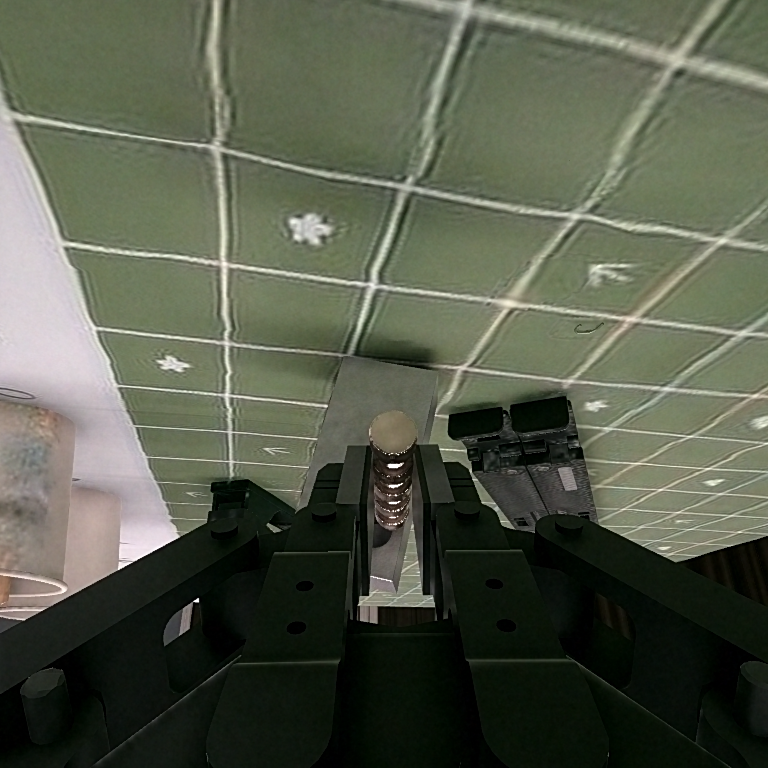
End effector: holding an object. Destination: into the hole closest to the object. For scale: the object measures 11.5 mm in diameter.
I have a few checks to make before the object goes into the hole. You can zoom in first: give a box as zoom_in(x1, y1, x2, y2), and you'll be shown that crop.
zoom_in(330, 450, 460, 580)
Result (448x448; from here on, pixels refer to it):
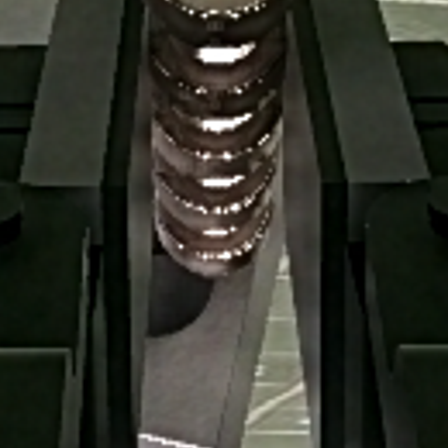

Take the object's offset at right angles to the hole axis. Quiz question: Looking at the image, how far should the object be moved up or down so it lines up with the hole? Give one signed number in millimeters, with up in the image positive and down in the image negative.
-3 mm

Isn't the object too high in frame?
Yes

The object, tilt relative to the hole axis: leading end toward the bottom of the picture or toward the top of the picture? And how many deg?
1 degree down

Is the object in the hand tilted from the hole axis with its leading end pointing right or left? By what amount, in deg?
4 degrees left

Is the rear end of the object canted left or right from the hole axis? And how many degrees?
4 degrees right
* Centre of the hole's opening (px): [154, 276]
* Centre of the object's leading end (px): [213, 241]
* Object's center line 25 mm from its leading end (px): [214, 169]
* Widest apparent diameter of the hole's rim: 121 px
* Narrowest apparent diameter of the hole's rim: 117 px
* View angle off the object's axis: 15 degrees
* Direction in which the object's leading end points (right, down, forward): [0.01, 0.47, 0.88]

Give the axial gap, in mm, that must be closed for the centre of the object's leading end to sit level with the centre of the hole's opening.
Unclear from nearly end-on: about 0 to 18 mm. A side view would help.
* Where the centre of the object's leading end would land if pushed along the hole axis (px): [214, 243]
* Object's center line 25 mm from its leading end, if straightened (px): [198, 172]
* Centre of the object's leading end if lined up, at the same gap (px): [153, 274]
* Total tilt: 4 degrees
